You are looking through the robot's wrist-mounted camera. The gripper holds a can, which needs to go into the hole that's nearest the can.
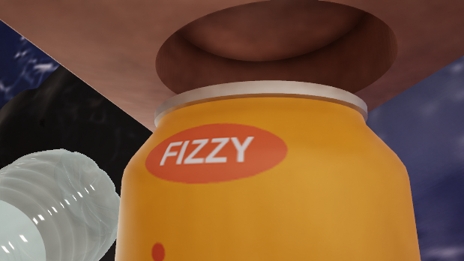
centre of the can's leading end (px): [257, 120]
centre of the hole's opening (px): [269, 78]
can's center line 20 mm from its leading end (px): [258, 195]
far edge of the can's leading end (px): [259, 139]
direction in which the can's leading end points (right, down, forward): [0.00, -0.98, 0.21]
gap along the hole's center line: 14.9 mm
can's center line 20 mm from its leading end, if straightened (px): [258, 195]
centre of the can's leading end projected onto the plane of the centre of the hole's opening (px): [256, 70]

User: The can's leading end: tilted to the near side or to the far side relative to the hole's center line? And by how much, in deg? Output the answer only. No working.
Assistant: 0°

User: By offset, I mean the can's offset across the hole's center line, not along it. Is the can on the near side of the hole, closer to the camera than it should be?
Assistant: Yes

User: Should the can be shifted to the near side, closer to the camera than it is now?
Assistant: No

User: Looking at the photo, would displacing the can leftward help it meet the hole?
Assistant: No

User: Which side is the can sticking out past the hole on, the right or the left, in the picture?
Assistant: left

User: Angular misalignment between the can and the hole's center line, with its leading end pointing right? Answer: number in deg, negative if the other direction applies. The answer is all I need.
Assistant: 0
